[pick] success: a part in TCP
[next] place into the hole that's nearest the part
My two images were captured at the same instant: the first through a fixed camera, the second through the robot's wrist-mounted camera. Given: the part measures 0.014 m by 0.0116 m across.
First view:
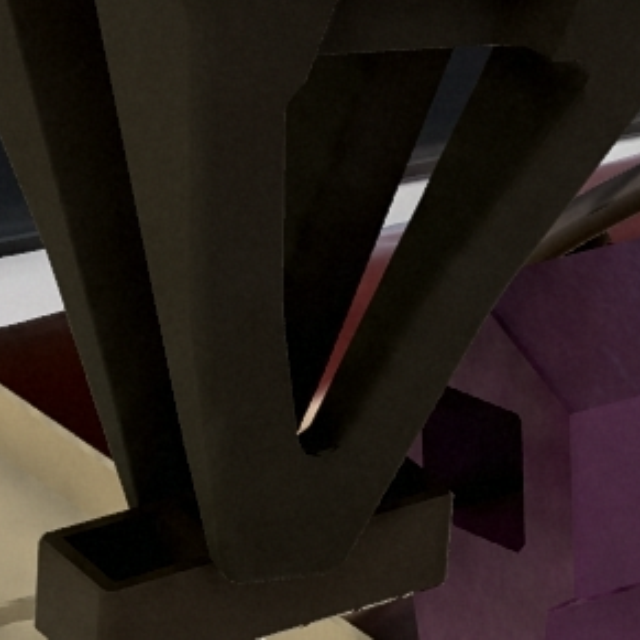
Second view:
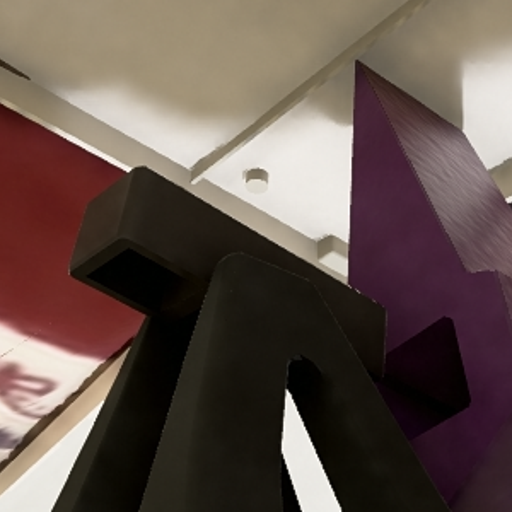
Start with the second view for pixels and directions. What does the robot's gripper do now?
Roll the part 11.9 degrees anticlockwise, as seen from its rear end. Shift the part 3.4 mm nearer to the camera. Then push it straight in.
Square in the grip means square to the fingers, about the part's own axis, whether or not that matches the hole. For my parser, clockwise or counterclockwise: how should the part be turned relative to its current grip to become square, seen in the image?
counterclockwise
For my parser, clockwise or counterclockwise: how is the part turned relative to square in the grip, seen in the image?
clockwise
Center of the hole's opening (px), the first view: [472, 464]
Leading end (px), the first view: [417, 511]
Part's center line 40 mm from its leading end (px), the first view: [99, 604]
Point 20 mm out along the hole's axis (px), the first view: [319, 505]
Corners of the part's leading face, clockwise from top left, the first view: [383, 434], [459, 493], [451, 588], [375, 528]
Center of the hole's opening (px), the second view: [413, 385]
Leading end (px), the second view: [354, 355]
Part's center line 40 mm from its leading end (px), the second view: [127, 230]
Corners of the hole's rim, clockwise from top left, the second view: [363, 368], [451, 311], [472, 405], [376, 460]
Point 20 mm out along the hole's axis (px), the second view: [310, 332]
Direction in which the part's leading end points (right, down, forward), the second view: [0.78, 0.48, 0.40]
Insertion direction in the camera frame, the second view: [0.79, 0.45, 0.41]
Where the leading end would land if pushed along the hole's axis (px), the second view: [399, 378]
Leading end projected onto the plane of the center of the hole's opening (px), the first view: [486, 492]
